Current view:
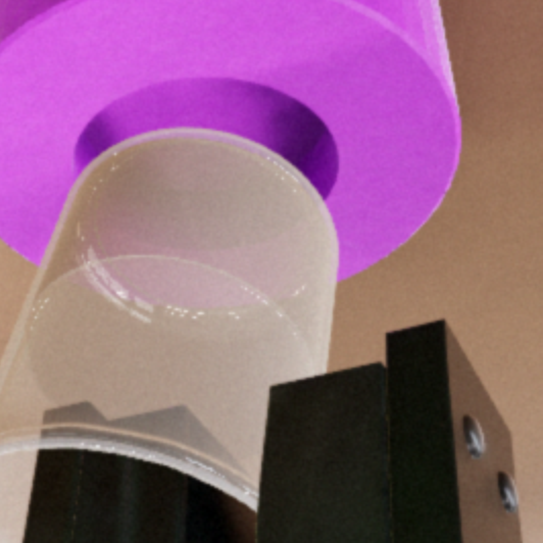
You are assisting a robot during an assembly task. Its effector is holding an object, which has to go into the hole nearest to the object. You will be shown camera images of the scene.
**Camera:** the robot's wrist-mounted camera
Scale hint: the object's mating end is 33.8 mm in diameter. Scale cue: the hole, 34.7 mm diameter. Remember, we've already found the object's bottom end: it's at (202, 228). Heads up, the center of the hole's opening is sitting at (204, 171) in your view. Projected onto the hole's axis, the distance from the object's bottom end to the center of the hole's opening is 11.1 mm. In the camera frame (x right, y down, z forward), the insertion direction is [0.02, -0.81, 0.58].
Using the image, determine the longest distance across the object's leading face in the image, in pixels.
259
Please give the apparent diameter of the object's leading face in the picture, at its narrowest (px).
197
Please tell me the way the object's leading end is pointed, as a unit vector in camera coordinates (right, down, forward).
[0.20, -0.65, 0.73]
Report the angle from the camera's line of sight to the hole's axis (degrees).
50
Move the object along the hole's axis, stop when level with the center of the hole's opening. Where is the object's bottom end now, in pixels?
(201, 160)
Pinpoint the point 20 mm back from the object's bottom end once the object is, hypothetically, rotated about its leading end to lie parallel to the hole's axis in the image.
(203, 369)
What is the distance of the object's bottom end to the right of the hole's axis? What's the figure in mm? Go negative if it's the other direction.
0
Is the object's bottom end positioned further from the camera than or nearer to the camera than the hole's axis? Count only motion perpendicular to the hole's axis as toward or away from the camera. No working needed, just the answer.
nearer
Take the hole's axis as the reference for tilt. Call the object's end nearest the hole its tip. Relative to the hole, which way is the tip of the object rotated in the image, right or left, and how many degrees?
Right, 9 degrees
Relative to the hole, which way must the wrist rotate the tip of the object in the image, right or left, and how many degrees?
Left, 9 degrees
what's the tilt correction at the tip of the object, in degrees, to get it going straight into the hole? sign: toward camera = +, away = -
+13°
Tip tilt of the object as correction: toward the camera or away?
As correction, the tip should be tilted 13° toward the camera.
